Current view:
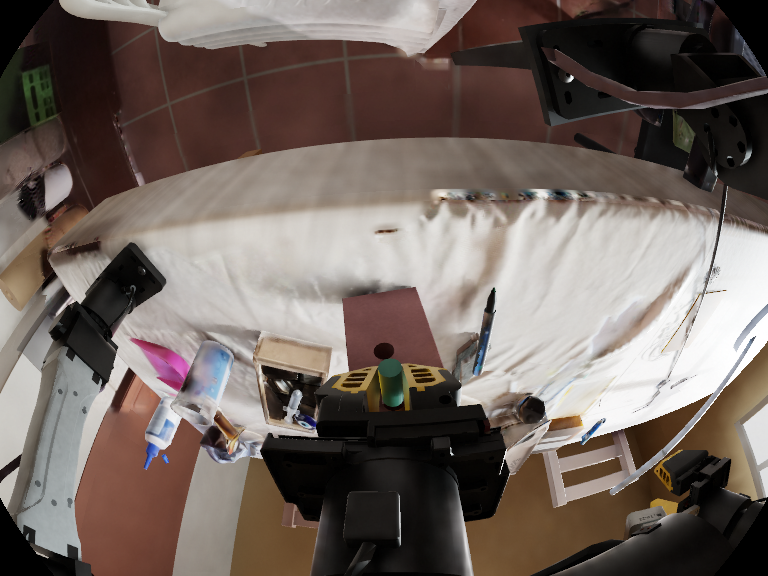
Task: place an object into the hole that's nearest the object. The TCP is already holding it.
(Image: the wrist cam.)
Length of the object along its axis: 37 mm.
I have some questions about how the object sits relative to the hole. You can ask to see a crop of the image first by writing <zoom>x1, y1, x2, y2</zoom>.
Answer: <zoom>360, 340, 460, 440</zoom>
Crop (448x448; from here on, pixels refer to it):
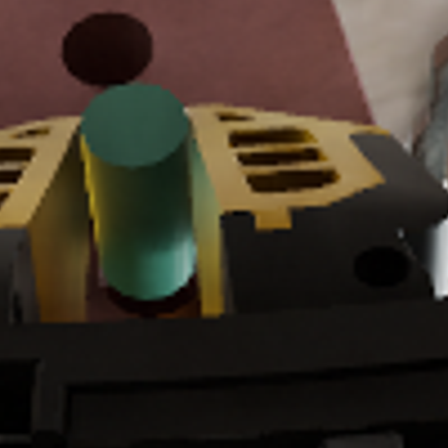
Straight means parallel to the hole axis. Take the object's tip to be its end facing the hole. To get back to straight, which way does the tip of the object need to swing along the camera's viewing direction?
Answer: Away from the camera
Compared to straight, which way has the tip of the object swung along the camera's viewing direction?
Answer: Toward the camera
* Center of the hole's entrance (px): [151, 269]
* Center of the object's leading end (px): [148, 260]
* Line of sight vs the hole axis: 27 deg
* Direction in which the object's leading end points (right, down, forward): [0.07, 0.79, 0.61]
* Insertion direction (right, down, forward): [0.07, 0.74, 0.66]
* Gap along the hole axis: 0.0042 m
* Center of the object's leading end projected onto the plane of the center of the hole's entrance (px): [149, 271]
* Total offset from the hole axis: 0.0005 m
